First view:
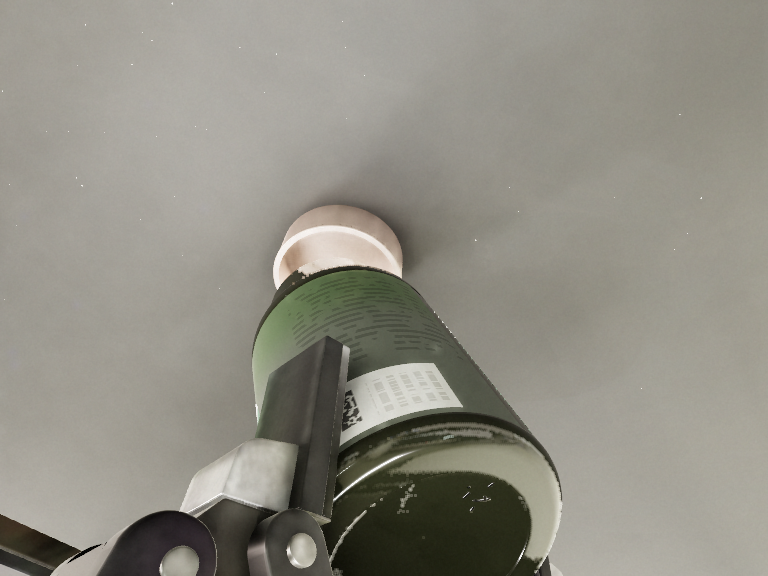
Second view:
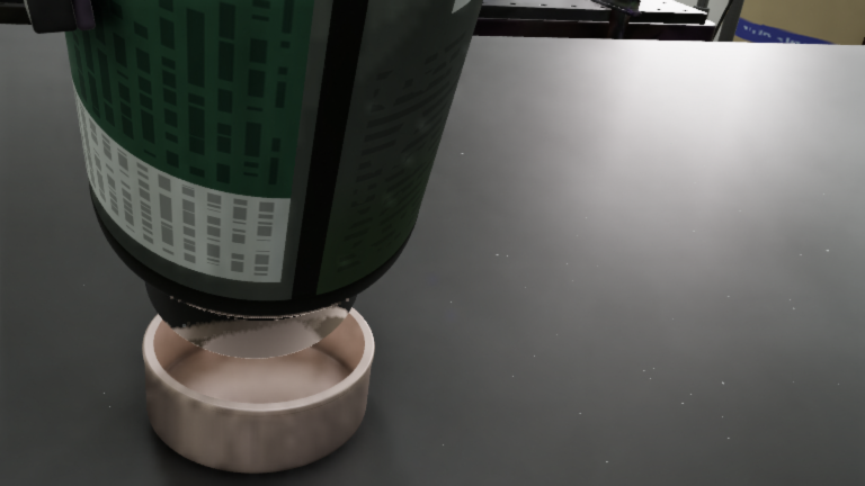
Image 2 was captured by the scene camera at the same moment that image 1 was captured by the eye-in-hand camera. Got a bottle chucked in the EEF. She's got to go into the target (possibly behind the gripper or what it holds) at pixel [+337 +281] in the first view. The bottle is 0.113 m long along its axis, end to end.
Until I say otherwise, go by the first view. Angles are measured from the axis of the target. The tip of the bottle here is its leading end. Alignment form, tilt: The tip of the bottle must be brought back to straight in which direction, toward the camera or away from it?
The tip must be brought back 17.8° toward the camera.
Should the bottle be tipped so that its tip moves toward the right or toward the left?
Its tip should move toward the right.
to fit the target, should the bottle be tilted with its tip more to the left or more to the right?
right
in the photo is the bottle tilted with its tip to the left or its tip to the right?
left
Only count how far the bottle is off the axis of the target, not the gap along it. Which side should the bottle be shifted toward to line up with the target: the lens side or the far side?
the lens side
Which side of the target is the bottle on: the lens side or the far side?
the far side
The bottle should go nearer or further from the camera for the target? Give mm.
Nearer, 2 mm.
